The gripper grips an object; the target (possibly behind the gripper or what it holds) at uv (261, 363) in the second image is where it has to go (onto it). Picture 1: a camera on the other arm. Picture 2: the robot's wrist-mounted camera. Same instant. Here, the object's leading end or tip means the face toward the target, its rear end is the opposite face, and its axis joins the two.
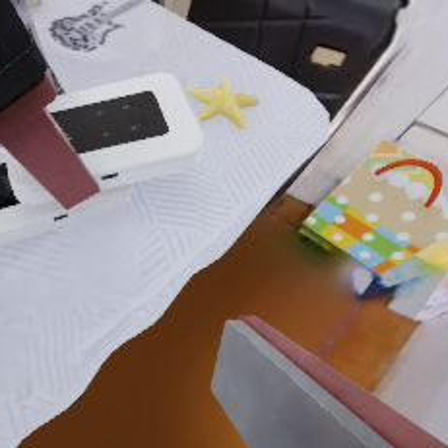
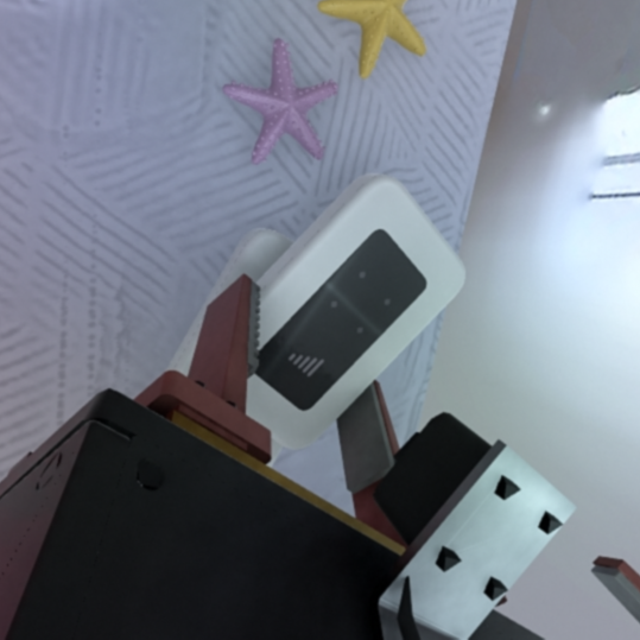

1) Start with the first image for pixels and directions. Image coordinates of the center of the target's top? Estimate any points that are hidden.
(40, 173)

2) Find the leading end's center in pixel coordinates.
(97, 148)

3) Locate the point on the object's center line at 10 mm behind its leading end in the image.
(96, 132)

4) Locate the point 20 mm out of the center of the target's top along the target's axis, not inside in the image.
(38, 142)

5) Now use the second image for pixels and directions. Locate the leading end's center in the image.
(326, 310)

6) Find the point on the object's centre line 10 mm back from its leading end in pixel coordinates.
(336, 319)

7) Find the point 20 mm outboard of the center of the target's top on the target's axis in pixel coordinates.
(278, 381)

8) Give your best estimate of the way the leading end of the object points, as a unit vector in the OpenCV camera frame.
[-0.30, -0.30, 0.91]

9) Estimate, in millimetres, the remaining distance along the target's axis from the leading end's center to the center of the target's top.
12.4 mm

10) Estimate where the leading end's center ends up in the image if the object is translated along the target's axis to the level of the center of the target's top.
(313, 303)

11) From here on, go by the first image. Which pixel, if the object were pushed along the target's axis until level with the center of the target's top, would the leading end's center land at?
(95, 166)

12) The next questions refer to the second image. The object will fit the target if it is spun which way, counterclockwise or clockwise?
counterclockwise

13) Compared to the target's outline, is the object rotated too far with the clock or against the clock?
with

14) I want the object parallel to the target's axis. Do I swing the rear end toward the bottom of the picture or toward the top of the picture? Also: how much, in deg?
6 degrees up

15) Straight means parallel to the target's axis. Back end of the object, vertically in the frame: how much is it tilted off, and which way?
6°, down

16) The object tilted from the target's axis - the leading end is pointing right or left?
right

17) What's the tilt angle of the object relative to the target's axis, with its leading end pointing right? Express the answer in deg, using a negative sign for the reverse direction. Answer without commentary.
4

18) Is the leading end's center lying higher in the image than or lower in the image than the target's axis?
higher

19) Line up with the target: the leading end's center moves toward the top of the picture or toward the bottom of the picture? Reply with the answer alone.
down
